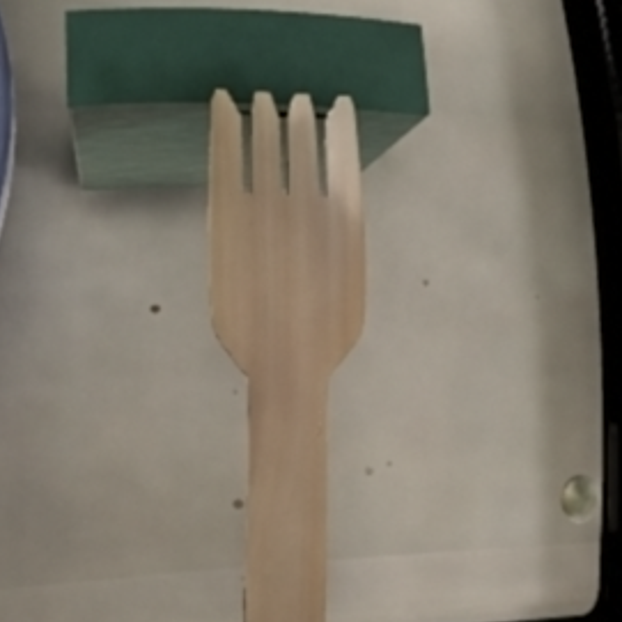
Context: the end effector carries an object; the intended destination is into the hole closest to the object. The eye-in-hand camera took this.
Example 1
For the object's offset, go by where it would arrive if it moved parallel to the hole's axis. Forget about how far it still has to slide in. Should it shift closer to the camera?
No
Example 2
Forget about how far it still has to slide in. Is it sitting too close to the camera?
Yes
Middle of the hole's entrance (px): x=282, y=114
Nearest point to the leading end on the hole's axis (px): x=282, y=122
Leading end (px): x=282, y=93
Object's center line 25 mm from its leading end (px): x=286, y=223
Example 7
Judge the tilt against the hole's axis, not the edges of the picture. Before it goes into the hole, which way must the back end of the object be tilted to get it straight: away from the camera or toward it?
The back end must be tilted 4° toward the camera.
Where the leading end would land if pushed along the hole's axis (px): x=281, y=84
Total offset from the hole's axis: 17.1 mm
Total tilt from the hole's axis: 4°
